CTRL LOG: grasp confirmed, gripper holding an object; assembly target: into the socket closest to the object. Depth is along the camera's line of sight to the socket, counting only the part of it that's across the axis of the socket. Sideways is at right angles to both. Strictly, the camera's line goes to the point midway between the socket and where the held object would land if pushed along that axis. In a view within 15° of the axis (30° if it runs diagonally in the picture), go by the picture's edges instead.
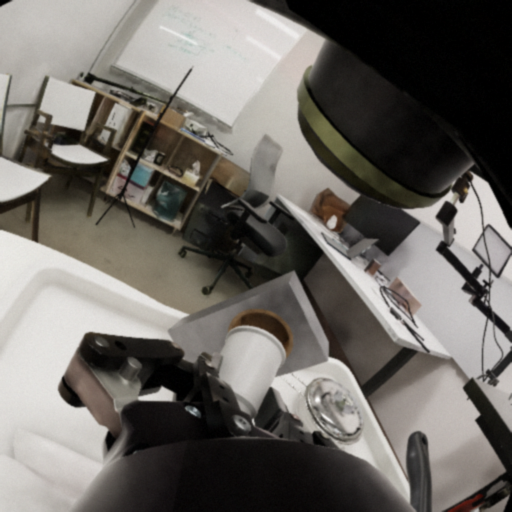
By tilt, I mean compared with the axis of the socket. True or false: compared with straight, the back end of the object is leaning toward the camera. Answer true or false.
false

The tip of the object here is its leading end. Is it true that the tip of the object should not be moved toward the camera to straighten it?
Yes

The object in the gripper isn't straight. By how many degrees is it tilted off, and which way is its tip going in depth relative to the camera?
16°, tip toward the camera

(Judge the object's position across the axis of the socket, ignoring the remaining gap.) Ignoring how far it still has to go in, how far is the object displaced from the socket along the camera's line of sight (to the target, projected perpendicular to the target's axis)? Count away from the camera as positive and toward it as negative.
-3 mm
